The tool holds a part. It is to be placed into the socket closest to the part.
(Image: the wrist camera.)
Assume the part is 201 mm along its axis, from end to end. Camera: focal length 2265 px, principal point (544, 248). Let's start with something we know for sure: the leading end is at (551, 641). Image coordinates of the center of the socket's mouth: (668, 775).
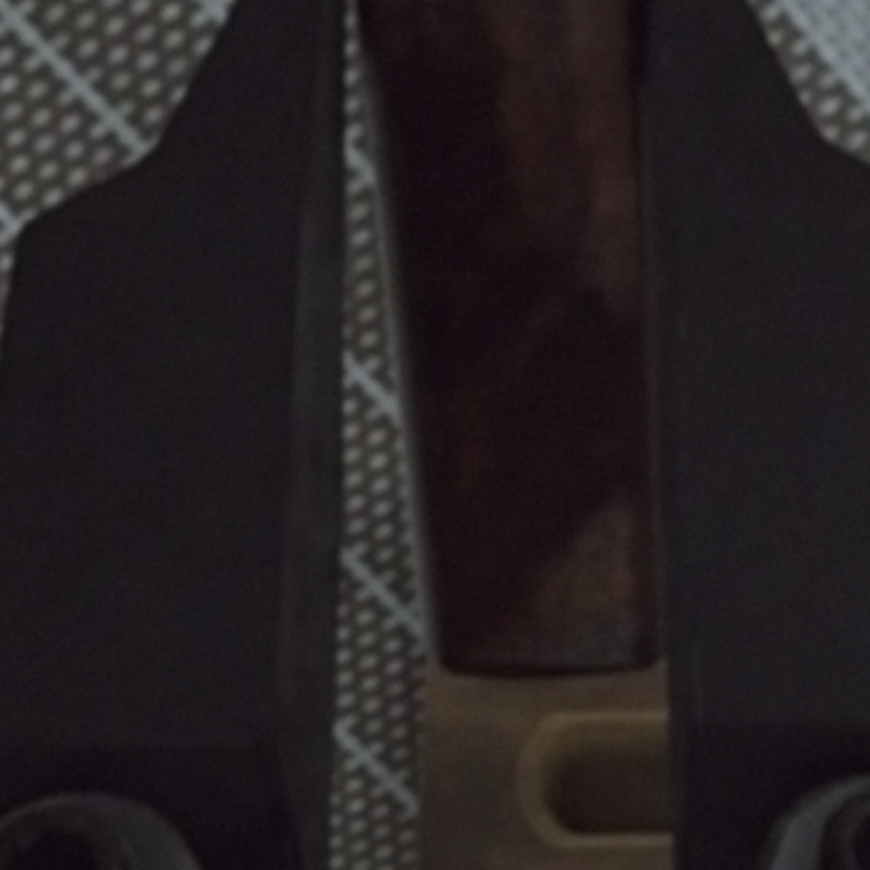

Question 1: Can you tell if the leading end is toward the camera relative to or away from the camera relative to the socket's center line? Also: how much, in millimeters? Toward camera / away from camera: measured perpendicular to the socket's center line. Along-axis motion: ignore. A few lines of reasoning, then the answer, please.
Leading end at (551, 641), socket at (668, 775)
Gap along the axis ≈ 13.2 mm
Pushed straight in, it lands at (558, 766)
Its miss has a component of 12.5 px away from the camera
Scale that way ≈ 10.68 px/mm
Offset = 12.5 / 10.68 = 1.2 mm
Answer: 1.2 mm away
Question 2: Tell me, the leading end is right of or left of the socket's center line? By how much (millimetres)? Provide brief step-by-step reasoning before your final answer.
Leading end at (551, 641), socket at (668, 775)
Gap along the axis ≈ 13.2 mm
Pushed straight in, it lands at (558, 766)
Its miss has a component of 109.6 px left
Scale that way ≈ 13.62 px/mm
Offset = 109.6 / 13.62 = 8.0 mm
Answer: 8.0 mm left
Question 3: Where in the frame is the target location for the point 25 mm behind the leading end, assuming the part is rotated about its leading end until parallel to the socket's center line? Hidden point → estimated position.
(536, 368)
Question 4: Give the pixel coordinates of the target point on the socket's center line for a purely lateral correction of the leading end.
(666, 650)
